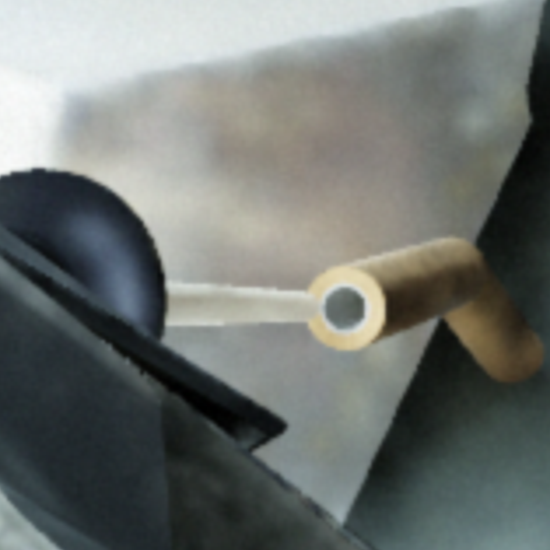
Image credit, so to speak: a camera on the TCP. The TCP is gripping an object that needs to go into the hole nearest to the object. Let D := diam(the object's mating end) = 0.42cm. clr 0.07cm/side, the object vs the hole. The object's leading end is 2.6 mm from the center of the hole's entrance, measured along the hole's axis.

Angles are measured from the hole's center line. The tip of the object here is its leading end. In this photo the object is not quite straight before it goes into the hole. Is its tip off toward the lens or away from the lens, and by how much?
Away from the lens, 3°

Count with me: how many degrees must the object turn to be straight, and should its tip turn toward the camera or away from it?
3 degrees, toward the camera.

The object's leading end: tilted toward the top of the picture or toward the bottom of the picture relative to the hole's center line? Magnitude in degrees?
down, 6°

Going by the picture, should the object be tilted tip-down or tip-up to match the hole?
tip-up

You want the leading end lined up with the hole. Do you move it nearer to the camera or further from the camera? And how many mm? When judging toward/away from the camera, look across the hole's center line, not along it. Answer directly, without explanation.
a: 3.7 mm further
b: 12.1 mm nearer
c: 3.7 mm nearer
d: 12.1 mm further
c

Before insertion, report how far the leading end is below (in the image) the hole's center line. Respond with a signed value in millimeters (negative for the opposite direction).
-1.7
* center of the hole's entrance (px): (344, 308)
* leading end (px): (308, 306)
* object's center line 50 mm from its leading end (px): (162, 303)
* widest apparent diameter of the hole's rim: 44 px
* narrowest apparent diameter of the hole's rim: 41 px
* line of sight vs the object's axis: 18°
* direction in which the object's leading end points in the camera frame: [0.38, -0.01, 0.93]
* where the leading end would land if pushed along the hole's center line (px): (314, 304)
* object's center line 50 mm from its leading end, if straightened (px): (155, 354)
